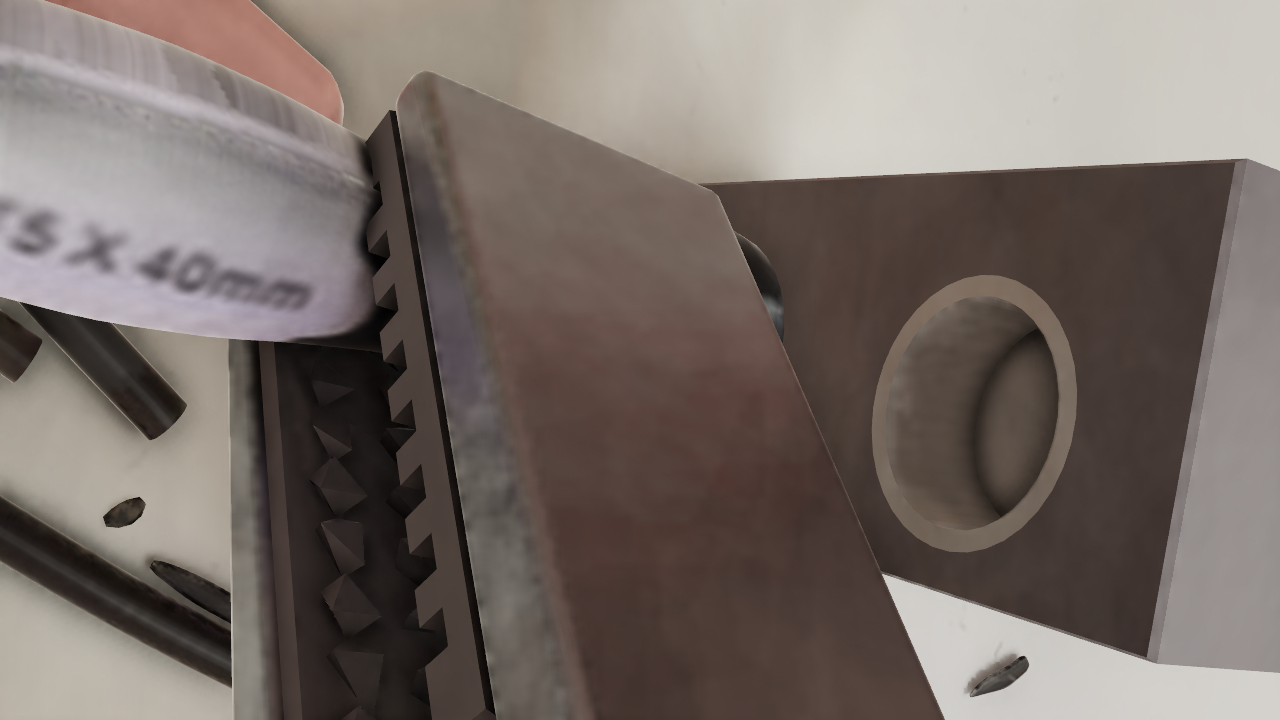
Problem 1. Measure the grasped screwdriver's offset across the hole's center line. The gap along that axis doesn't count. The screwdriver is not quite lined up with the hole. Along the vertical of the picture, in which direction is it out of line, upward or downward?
Upward
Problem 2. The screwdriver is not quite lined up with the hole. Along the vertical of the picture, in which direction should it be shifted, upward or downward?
Downward
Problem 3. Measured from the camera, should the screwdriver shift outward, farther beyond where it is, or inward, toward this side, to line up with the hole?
Inward
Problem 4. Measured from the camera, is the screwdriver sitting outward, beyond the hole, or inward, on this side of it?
Outward
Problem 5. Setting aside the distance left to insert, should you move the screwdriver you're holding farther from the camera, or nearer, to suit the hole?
Nearer
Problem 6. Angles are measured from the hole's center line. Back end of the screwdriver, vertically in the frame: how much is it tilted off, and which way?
3°, up
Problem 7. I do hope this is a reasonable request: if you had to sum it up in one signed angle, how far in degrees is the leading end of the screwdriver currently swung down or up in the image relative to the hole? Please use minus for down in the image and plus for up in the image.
-3°
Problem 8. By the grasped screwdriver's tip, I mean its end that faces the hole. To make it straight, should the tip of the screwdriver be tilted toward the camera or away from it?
The tip should be tilted 8° toward the camera.
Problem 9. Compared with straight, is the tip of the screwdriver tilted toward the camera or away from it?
The tip is tilted 8° away from the camera.
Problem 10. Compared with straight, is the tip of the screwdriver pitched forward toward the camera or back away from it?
The tip is pitched back away from the camera.
